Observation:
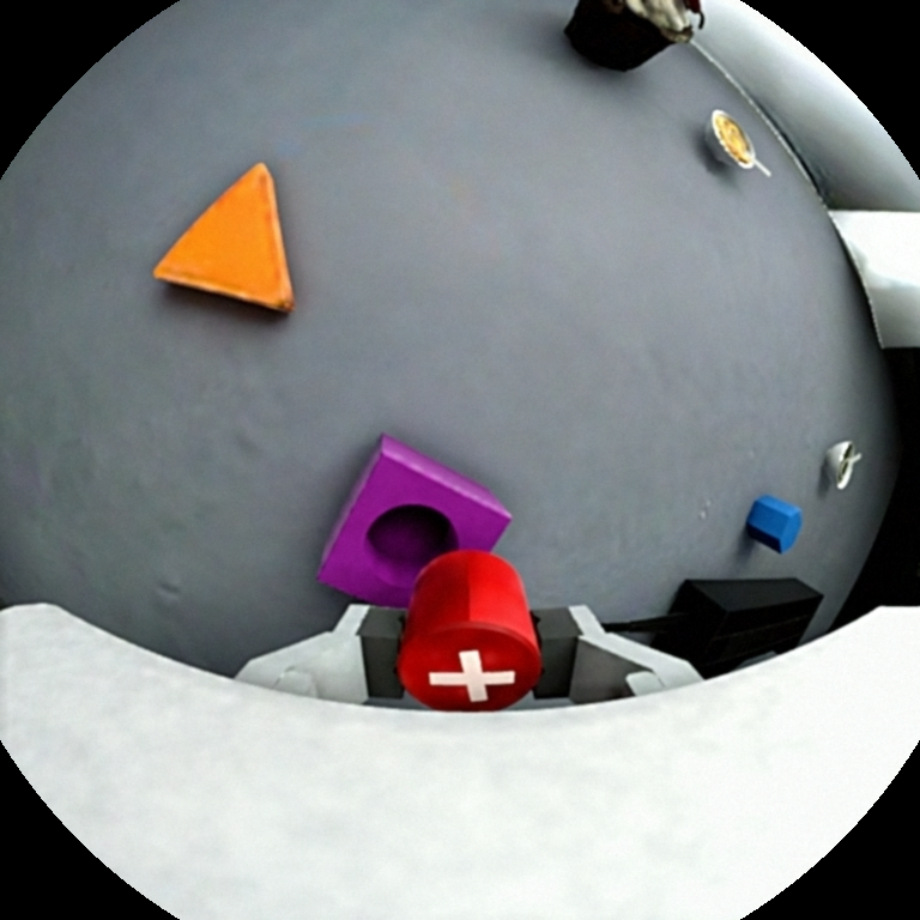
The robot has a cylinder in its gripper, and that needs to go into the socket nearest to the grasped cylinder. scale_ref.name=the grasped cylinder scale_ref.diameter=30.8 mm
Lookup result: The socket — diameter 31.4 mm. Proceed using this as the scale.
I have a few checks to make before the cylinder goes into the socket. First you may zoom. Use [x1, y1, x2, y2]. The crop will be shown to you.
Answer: [330, 480, 600, 750]
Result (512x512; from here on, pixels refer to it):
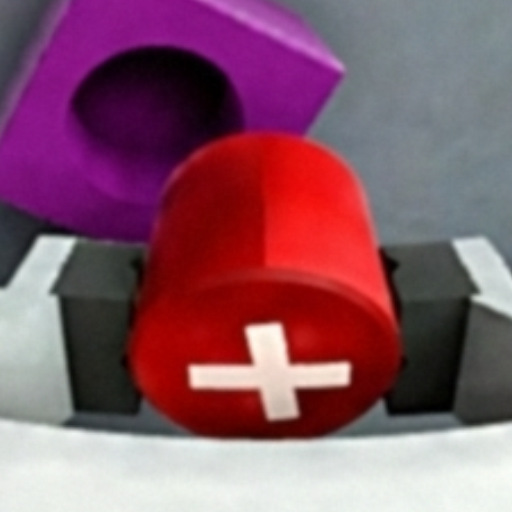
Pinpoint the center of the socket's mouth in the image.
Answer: (155, 129)
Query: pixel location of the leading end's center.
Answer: (262, 220)
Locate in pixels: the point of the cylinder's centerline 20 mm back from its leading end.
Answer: (263, 311)
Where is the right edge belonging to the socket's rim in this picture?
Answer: (242, 105)
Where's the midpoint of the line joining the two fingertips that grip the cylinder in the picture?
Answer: (263, 286)
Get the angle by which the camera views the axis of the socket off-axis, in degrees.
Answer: 29
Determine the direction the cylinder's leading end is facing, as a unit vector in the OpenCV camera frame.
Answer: [0.01, -0.25, 0.97]
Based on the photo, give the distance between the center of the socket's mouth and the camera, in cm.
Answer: 12.3 cm
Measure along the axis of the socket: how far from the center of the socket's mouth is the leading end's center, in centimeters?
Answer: 2.47 cm
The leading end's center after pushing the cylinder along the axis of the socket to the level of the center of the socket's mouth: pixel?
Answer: (231, 141)
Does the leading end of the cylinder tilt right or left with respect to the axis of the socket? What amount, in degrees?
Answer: 12° right
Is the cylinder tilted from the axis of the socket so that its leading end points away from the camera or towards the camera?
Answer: away
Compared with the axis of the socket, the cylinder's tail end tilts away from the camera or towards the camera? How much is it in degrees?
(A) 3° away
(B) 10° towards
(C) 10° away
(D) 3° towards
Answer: D
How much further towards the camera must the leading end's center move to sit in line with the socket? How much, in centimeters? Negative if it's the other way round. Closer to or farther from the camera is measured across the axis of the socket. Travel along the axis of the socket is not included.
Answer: 0.63
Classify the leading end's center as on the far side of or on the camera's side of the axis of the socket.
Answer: far side
